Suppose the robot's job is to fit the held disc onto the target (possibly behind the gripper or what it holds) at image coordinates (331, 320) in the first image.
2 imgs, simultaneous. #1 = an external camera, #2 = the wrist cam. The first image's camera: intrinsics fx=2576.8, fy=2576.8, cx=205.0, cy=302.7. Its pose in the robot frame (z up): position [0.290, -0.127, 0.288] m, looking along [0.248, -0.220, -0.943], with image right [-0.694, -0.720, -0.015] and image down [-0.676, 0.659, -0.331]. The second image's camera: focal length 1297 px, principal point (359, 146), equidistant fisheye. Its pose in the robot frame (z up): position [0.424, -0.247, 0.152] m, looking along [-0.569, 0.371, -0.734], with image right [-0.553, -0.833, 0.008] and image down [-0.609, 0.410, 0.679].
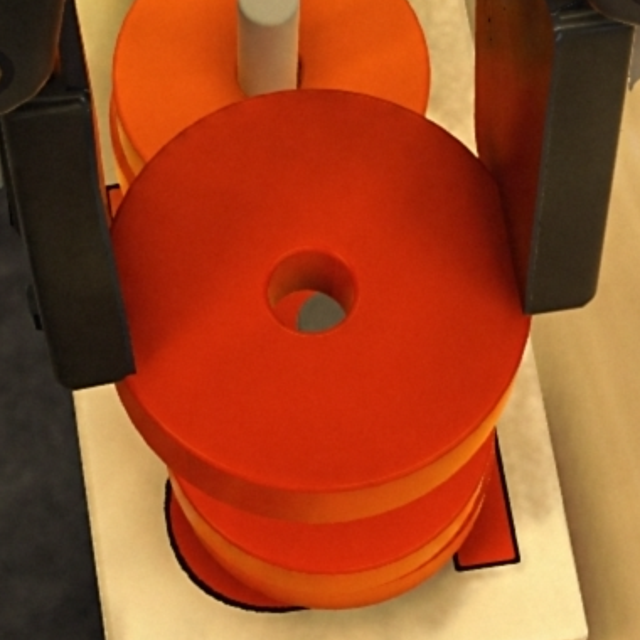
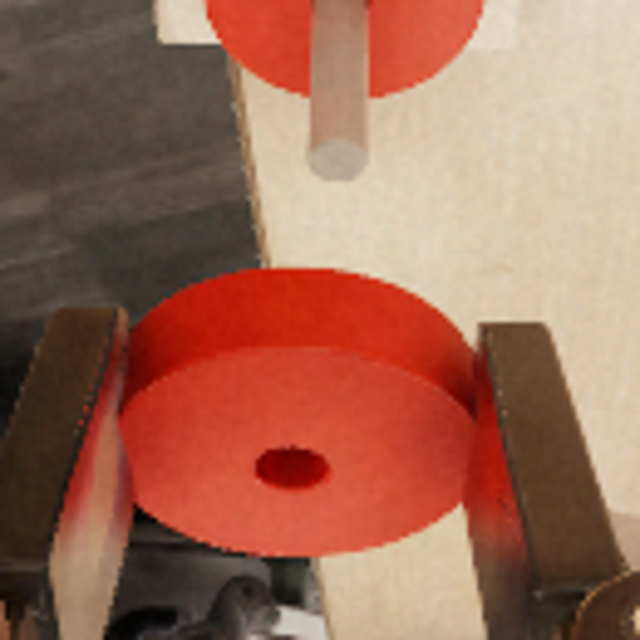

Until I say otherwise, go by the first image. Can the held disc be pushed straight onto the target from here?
No. Shift the held disc 1.7 mm right and 8.9 mm away from the camera. Then push it straight on.
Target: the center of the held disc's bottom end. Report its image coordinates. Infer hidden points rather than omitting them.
(312, 324)
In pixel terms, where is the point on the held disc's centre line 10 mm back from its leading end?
(316, 283)
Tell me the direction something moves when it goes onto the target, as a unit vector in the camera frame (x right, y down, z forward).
[0.01, 0.33, 0.94]
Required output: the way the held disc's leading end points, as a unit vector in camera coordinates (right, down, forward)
[0.01, 0.35, 0.94]
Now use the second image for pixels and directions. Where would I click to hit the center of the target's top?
(338, 163)
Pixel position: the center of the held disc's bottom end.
(298, 384)
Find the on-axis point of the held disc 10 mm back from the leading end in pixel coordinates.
(296, 464)
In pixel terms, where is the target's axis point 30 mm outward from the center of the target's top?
(336, 379)
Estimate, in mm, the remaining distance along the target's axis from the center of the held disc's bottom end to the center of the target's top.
24.5 mm
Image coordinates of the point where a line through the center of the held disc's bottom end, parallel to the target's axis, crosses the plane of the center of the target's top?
(303, 214)
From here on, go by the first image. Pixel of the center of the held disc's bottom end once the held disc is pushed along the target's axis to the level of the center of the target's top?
(306, 405)
